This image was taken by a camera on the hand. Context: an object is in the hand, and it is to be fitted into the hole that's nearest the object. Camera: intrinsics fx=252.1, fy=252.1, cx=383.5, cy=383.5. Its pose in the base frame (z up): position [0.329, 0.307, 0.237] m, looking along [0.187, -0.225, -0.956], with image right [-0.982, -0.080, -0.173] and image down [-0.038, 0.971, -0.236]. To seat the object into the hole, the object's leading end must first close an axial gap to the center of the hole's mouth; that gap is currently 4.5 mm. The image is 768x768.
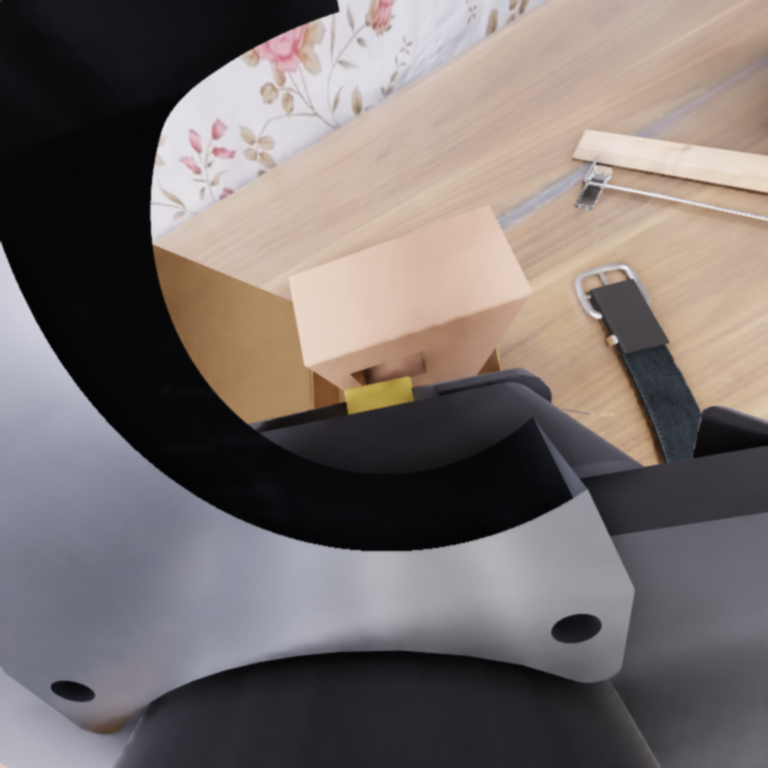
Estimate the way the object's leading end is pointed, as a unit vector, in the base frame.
[0.26, -0.96, 0.06]
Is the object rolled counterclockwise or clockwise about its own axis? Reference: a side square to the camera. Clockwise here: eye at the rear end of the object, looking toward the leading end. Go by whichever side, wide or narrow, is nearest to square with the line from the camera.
Counterclockwise
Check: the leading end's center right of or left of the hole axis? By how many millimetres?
Left, 7 mm
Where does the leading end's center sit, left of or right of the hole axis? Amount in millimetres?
Left, 7 mm
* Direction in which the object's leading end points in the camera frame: [-0.19, -0.96, 0.21]
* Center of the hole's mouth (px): (392, 373)
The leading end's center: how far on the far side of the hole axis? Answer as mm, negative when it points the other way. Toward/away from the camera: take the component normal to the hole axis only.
4
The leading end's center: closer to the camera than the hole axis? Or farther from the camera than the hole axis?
Farther
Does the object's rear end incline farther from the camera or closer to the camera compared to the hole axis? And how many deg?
Farther, 3.8 degrees
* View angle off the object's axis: 78.8 degrees
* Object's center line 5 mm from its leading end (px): (382, 398)
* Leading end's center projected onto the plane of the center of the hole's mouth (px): (378, 379)
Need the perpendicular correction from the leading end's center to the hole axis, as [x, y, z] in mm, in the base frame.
[-7.3, -2.6, 3.7]
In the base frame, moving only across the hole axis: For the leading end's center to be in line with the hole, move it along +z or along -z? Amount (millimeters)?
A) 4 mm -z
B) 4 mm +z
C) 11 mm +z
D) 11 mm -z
B
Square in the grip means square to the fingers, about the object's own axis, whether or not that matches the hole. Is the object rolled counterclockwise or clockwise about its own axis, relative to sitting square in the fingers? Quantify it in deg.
Clockwise, 0.4 degrees
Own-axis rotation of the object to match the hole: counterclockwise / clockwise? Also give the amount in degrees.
Counterclockwise, 2.6 degrees
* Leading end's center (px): (380, 388)
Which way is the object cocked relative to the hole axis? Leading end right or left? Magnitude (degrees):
Right, 4.2 degrees
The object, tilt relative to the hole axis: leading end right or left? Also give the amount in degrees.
Right, 4.2 degrees
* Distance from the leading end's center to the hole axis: 9 mm
